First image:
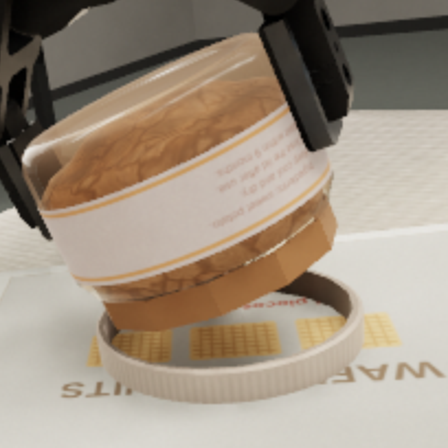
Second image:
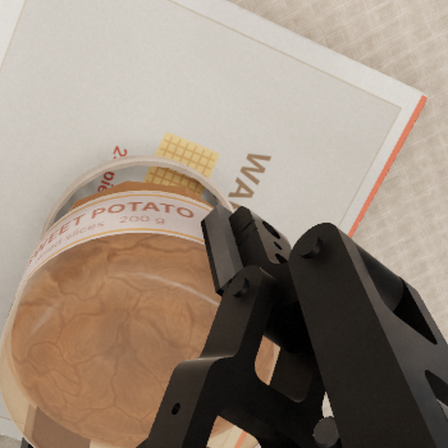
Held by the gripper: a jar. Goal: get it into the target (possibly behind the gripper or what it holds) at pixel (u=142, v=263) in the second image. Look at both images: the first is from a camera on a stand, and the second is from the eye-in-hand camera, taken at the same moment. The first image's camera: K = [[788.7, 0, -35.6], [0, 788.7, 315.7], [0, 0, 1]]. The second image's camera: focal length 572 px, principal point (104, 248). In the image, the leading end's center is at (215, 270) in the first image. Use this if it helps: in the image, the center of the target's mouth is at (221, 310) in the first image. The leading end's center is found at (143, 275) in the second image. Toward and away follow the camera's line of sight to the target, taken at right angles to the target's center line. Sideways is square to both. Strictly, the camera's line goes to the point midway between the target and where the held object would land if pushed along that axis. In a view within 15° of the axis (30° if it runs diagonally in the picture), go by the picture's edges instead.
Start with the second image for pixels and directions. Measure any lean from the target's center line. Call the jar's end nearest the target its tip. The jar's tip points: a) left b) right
b
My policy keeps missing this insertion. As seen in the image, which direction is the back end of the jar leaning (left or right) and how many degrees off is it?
Left, 12 degrees
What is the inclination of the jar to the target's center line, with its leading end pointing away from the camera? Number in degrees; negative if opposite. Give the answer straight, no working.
-10
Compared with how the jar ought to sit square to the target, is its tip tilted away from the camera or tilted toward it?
Toward it
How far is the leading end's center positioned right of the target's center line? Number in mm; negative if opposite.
-1.0
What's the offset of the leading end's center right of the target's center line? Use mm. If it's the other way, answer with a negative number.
-1.0
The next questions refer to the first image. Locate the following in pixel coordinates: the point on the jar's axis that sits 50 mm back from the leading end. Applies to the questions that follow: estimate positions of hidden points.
(153, 130)
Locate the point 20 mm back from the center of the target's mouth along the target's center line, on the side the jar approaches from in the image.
(215, 254)
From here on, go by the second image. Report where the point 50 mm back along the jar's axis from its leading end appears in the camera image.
(139, 366)
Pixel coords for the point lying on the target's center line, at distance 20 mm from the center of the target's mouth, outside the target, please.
(148, 280)
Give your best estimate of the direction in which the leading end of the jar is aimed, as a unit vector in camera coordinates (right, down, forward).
[0.09, -0.50, 0.86]
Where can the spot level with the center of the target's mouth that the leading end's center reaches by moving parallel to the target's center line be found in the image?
(139, 263)
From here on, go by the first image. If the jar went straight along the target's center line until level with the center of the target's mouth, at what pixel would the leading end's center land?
(220, 309)
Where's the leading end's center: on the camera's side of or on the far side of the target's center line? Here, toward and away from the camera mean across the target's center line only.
Far side
